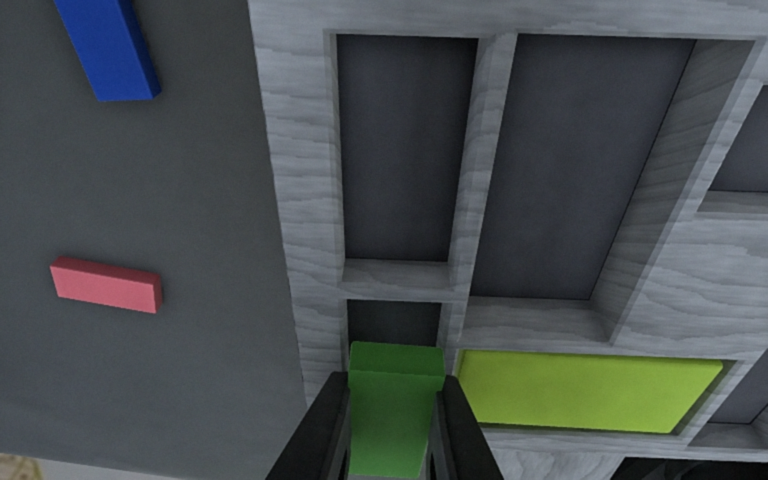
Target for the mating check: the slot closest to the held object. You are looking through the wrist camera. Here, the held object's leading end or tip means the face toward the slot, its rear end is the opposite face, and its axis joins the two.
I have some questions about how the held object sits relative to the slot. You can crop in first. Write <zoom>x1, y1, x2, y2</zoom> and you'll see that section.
<zoom>260, 210, 530, 480</zoom>
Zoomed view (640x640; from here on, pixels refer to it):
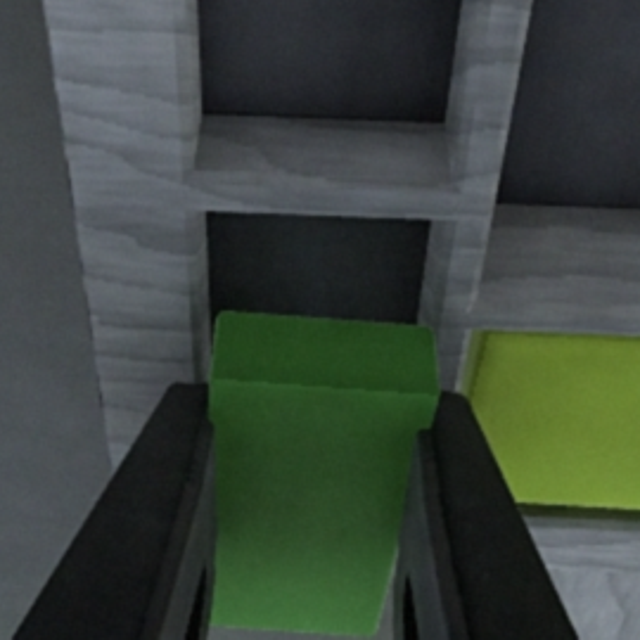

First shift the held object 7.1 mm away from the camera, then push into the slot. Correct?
Not yet. That move goes the wrong way. Turn the held object 3° counterclockwise, as seen from its rear end. Shift the held object 7.1 mm toward the camera. Then slide it straight in.

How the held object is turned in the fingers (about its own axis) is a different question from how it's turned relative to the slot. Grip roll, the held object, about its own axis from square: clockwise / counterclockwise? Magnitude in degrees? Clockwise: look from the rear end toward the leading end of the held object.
clockwise, 2°

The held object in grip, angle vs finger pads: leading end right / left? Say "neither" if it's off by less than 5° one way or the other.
neither

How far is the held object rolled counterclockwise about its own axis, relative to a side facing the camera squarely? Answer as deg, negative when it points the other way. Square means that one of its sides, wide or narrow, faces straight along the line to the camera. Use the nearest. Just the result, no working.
-4
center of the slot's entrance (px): x=311, y=387
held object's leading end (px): x=305, y=454
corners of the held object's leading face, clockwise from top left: x=217, y=306, x=435, y=322, x=374, y=570, x=204, y=558
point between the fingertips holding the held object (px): x=313, y=425
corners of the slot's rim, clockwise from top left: x=192, y=214, x=452, y=225, x=403, y=520, x=205, y=511
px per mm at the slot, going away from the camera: 6.3
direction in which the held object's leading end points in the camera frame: [0.03, -0.61, 0.79]

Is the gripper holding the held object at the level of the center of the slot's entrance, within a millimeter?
no
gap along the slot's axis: 2.7 mm
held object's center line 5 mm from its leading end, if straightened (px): x=304, y=501
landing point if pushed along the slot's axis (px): x=306, y=430
